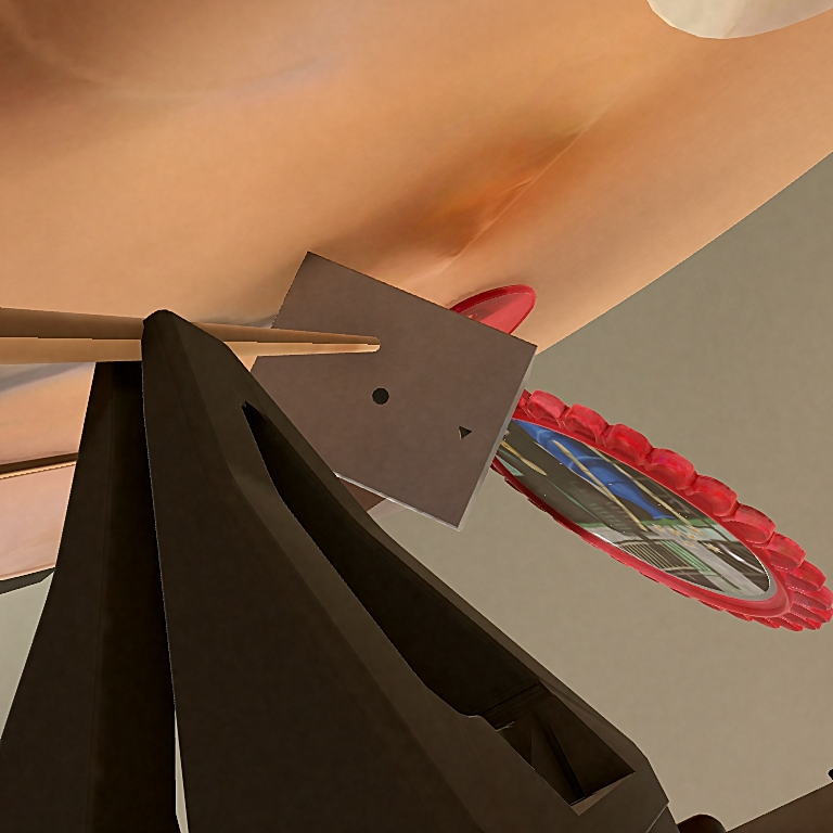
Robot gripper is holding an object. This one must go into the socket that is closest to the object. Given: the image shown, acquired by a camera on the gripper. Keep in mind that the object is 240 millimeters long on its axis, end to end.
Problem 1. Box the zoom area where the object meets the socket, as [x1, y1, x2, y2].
[330, 290, 470, 430]
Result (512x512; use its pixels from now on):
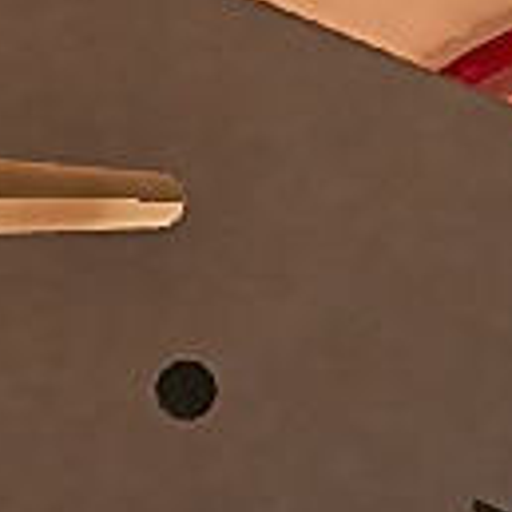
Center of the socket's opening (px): [186, 390]
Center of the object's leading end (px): [158, 199]
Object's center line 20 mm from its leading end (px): [88, 198]
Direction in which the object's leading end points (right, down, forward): [0.18, -0.08, 0.98]
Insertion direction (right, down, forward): [0.08, 0.16, 0.98]
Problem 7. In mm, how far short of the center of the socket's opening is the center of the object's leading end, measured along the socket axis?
Unclear from nearly end-on: roughly 25 to 52 mm. A look from the side would help.
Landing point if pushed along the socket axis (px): [208, 293]
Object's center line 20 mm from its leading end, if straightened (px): [119, 127]
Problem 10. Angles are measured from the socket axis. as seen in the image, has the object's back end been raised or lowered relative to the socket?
it's been lowered.
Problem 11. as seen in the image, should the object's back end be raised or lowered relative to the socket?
it should be raised.
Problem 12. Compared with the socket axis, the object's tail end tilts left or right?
Left
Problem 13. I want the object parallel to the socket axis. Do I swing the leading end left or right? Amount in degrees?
6° left
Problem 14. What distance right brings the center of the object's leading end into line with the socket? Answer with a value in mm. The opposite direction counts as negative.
-1.8
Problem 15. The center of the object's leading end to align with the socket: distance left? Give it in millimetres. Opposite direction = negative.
1.8
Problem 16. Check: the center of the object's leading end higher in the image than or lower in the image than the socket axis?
Higher
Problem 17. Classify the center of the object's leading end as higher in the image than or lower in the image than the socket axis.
Higher
